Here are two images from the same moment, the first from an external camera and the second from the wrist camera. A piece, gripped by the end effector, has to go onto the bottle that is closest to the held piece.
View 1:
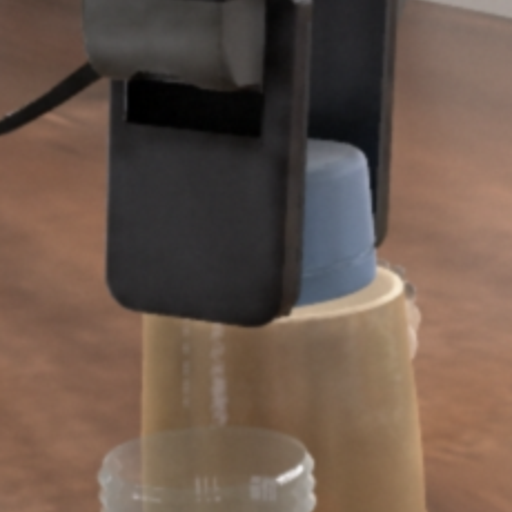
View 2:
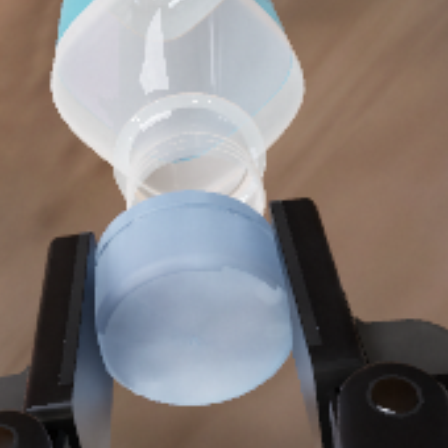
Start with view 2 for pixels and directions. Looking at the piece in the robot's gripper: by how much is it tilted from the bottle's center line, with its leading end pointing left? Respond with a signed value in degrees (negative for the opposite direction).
-1
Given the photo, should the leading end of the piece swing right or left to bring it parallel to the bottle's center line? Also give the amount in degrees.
left, 1°
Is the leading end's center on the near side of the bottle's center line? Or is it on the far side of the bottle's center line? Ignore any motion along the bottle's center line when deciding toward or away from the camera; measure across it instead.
near side
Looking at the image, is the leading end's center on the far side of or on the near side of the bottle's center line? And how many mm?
near side, 6.2 mm
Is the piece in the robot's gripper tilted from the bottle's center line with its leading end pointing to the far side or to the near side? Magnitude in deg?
near side, 2°
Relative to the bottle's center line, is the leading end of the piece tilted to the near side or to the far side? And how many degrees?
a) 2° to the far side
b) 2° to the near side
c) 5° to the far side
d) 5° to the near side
b
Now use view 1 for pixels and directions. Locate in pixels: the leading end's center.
[250, 286]
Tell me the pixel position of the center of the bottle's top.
[205, 460]
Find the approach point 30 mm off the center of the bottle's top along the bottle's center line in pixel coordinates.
[190, 224]
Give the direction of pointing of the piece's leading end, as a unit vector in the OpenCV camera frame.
[0.07, 0.95, 0.29]
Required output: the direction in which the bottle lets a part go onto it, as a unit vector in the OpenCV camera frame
[0.03, 0.95, 0.31]
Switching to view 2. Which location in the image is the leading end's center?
[187, 263]
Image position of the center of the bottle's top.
[196, 209]
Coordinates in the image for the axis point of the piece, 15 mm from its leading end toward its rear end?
[195, 335]
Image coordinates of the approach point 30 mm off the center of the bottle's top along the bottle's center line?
[214, 326]
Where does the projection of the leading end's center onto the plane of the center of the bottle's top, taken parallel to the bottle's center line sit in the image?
[178, 184]
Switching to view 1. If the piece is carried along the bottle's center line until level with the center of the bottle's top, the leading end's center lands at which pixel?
[260, 457]
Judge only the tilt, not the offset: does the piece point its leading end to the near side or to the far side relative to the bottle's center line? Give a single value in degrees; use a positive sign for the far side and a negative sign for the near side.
-1
